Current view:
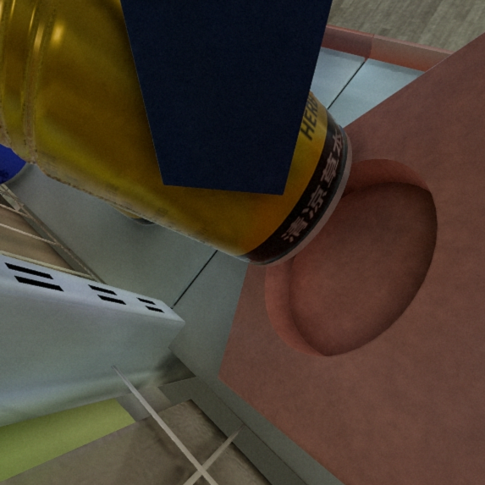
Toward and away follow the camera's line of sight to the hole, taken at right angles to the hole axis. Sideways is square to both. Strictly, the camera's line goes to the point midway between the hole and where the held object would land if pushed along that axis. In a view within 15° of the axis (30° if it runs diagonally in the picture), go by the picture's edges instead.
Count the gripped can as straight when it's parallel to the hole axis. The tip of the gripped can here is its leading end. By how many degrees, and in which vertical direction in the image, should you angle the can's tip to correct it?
2° up
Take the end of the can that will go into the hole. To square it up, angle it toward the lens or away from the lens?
Toward the lens
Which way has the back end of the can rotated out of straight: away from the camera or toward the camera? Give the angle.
Toward the camera, 2°
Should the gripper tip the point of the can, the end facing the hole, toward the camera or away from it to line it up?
Toward the camera
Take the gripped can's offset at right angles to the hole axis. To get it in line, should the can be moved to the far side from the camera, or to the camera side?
To the camera side, 32.8 mm.
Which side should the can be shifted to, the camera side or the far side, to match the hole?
The camera side, 32.8 mm.
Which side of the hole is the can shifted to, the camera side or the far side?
The far side, 32.8 mm.
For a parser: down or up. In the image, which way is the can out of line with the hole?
up
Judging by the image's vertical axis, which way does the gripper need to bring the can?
Down
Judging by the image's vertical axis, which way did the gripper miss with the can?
Up
